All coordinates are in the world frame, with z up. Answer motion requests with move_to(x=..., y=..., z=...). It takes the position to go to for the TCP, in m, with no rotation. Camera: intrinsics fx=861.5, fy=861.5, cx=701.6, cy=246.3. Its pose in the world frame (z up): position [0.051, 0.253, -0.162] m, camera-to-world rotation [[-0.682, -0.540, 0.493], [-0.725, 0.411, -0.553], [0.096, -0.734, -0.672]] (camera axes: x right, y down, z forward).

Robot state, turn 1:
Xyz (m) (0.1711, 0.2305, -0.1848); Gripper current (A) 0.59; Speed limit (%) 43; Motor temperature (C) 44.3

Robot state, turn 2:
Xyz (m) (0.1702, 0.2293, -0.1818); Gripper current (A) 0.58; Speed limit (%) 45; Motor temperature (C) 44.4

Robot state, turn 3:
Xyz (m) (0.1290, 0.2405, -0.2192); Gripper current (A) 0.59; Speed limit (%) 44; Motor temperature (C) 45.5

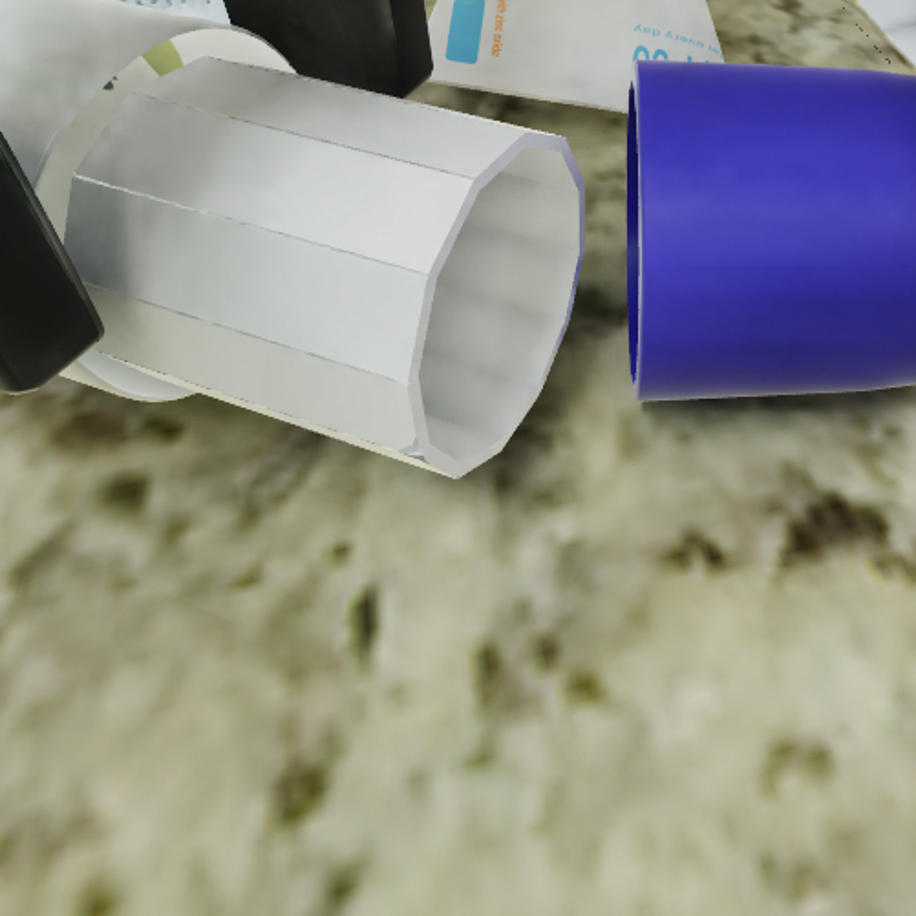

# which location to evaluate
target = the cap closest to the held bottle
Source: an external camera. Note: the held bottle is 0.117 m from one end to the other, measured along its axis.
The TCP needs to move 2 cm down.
move_to(x=0.1290, y=0.2405, z=-0.2392)
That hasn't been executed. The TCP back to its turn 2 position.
move_to(x=0.1702, y=0.2293, z=-0.1818)
